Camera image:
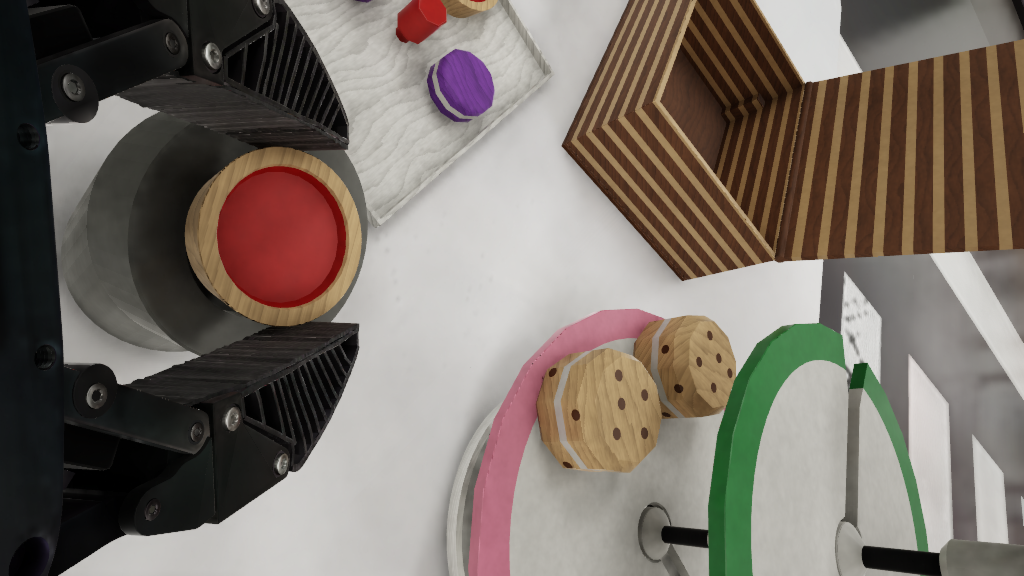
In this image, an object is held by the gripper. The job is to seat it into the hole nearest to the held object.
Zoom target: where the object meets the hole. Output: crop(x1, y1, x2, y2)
crop(100, 80, 460, 440)
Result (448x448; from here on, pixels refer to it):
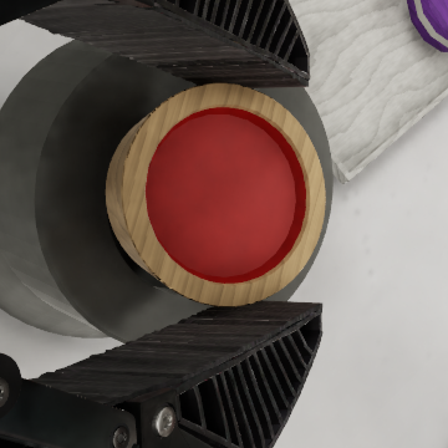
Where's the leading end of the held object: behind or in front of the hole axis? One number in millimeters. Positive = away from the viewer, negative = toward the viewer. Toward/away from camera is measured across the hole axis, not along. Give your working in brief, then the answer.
Leading end at (197, 196), hole at (209, 197)
Gap along the axis ≈ 9.6 mm
Pushed straight in, it lands at (176, 190)
Its miss has a component of 33.7 px toward the viewer
Scale that way ≈ 3.51 px/mm
Offset = 33.7 / 3.51 = 9.6 mm
Answer: -9.6
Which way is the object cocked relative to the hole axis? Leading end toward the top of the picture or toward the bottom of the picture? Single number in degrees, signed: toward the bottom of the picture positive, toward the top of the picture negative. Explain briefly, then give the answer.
Leading end at (197, 196)
10 mm back along its center line: (219, 196)
If it were straight, that would be at (221, 203)
The difference has a component of 5.9 px toward the top of the picture
At about 4.18 px/mm, that's 5.9 / 4.18 = 1.4 mm
Its rear end leans asin(1.4 / 10) = 8° that way, so its leading end points toward the bottom of the picture
Answer: 8
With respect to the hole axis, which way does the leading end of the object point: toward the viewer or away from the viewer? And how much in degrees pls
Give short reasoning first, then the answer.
Leading end at (197, 196)
10 mm back along its center line: (219, 196)
If it were straight, that would be at (221, 203)
The difference has a component of 3.5 px toward the viewer
At about 3.68 px/mm, that's 3.5 / 3.68 = 1.0 mm
Its rear end leans asin(1.0 / 10) = 6° that way, so its leading end points away from the viewer
Answer: away, 6°
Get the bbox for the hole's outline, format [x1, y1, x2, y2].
[106, 93, 292, 296]
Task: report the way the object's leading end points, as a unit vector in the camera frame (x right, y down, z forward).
[-0.77, -0.05, 0.64]
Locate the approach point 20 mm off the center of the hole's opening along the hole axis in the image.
(255, 210)
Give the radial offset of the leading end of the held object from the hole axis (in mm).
9.6 mm
